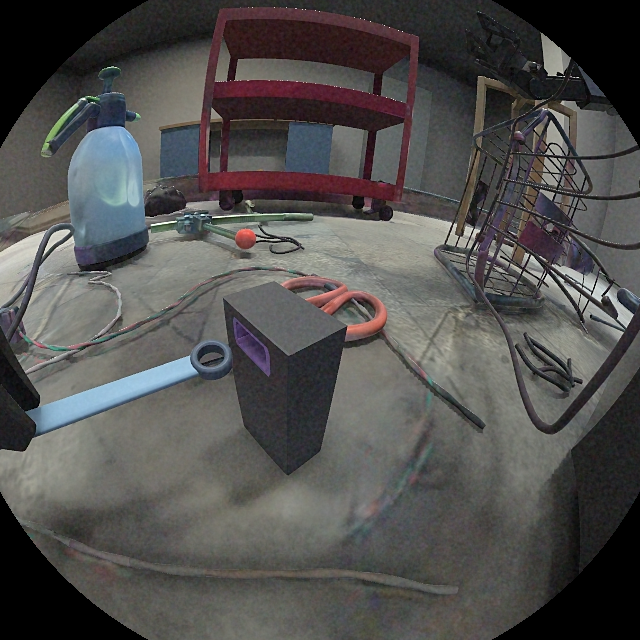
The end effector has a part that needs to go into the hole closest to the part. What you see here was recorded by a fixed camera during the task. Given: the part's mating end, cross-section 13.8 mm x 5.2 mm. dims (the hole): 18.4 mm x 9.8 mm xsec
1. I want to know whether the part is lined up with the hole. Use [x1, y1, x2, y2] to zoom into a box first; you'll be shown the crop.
[50, 240, 300, 490]
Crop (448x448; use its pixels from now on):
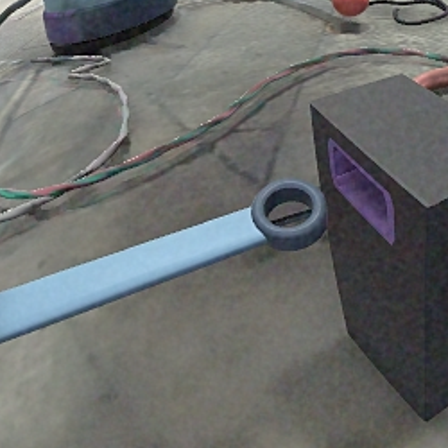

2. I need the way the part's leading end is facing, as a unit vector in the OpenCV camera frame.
[0.78, -0.28, 0.56]

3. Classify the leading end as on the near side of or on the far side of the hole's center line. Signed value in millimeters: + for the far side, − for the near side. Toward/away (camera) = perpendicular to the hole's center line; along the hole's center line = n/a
3.5

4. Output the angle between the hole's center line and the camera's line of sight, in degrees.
68°

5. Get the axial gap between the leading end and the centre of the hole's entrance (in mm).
5.8 mm

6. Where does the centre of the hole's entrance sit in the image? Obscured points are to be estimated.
(358, 189)

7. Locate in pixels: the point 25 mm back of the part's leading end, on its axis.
(196, 247)

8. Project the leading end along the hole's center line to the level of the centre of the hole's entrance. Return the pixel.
(351, 189)

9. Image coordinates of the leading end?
(324, 201)

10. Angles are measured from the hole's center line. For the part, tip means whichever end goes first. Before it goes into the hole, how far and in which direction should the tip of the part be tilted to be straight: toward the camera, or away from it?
5° away from the camera

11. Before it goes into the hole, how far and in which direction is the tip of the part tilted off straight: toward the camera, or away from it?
5° toward the camera

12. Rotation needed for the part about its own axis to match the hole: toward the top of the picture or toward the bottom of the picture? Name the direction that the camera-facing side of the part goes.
Up

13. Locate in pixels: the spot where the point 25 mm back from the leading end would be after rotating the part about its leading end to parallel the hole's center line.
(199, 256)
